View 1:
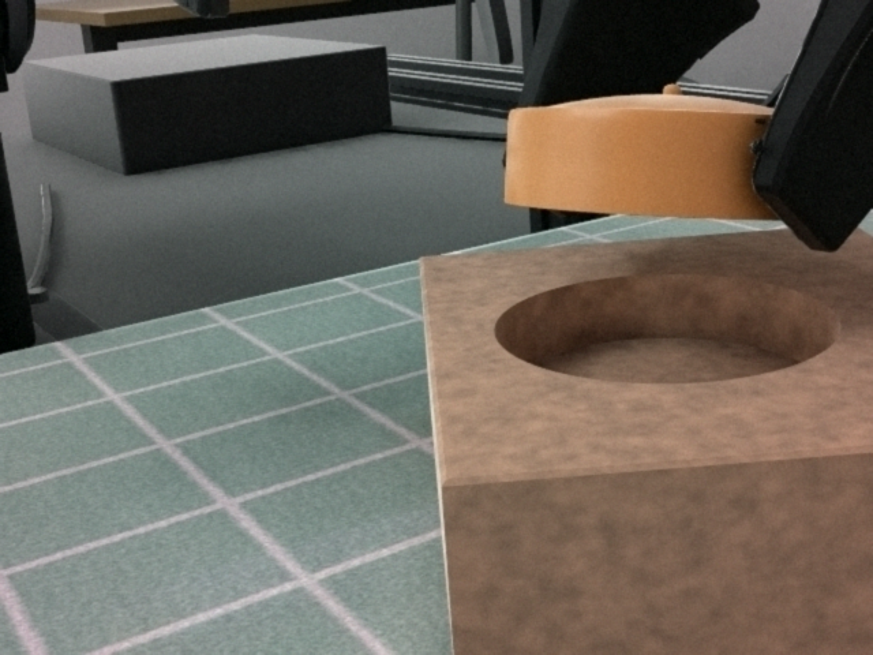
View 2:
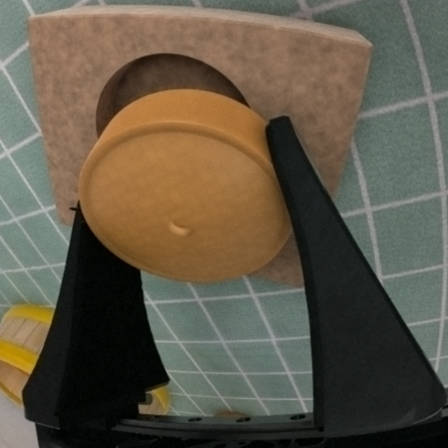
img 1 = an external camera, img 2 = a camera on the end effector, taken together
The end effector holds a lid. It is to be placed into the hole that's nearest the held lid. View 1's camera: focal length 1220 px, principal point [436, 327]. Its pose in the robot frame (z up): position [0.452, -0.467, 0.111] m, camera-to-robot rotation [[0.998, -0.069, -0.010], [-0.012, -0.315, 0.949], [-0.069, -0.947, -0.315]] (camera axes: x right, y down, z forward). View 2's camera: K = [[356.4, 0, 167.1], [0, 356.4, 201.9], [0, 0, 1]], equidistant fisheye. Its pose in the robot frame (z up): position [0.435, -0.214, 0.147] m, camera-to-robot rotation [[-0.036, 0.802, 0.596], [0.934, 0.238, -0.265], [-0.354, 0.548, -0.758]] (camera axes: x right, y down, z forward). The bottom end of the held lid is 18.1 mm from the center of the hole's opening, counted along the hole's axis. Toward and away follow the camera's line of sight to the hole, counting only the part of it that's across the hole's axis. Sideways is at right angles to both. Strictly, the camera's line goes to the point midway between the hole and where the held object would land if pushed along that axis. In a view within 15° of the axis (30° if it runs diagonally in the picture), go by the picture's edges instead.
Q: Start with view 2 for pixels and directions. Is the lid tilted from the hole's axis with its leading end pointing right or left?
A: Left

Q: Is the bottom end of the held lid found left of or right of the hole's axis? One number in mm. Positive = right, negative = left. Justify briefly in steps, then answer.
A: Leading end at [191, 179], hole at [171, 139]
Gap along the axis ≈ 18.1 mm
Pushed straight in, it lands at [206, 154]
Its miss has a component of 37.1 px right
Scale that way ≈ 2.8 px/mm
Offset = 37.1 / 2.8 = 13.3 mm
Final answer: 13.3
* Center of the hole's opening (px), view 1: [663, 322]
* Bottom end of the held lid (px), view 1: [664, 209]
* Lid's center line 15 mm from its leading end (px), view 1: [669, 130]
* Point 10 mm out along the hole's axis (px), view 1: [662, 270]
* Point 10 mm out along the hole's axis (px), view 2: [161, 151]
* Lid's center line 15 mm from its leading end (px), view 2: [183, 212]
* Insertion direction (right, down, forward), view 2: [0.35, -0.55, 0.76]
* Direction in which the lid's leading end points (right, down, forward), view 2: [0.19, -0.67, 0.72]
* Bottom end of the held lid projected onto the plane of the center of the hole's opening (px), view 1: [665, 299]
